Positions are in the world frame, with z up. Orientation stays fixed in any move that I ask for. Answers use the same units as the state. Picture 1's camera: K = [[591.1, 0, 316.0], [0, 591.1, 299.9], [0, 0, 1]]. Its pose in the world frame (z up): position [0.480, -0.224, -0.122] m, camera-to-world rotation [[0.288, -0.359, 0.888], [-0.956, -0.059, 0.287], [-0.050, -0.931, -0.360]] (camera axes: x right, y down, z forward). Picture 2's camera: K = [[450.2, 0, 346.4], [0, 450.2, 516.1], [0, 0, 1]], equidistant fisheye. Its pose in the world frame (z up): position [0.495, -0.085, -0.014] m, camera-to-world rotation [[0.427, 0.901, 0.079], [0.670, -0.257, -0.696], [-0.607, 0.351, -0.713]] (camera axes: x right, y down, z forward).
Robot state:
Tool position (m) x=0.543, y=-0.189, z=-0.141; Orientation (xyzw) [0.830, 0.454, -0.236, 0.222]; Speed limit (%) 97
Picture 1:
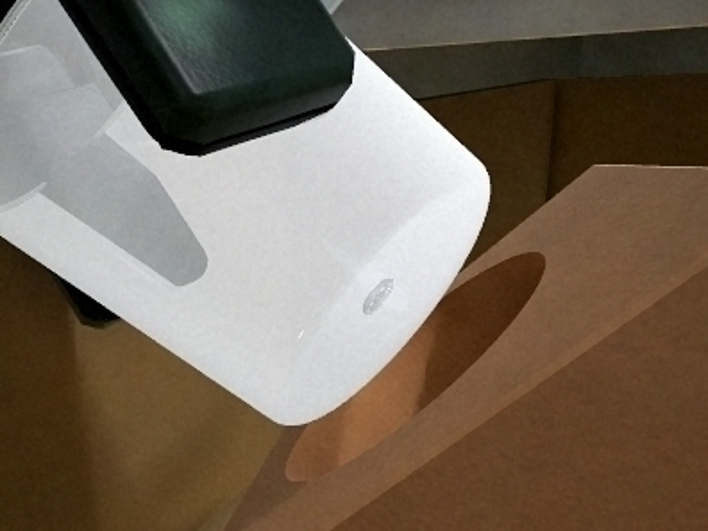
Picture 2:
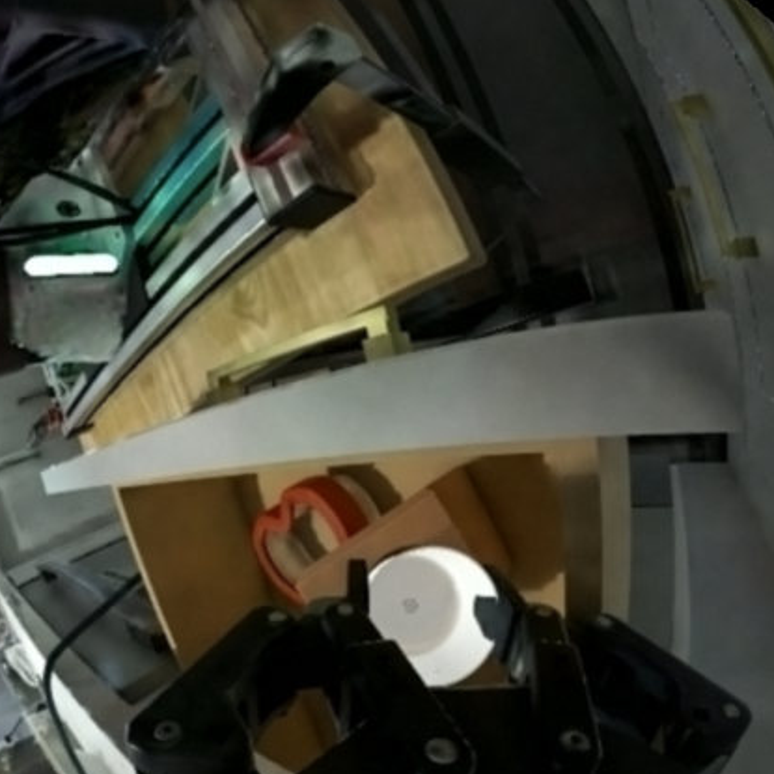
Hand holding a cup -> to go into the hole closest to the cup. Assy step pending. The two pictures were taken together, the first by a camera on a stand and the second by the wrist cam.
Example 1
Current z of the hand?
-0.141
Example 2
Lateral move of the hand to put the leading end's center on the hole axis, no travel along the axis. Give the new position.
x=0.544, y=-0.186, z=-0.143
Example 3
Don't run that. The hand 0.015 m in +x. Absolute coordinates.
x=0.558, y=-0.189, z=-0.141
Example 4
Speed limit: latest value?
97%
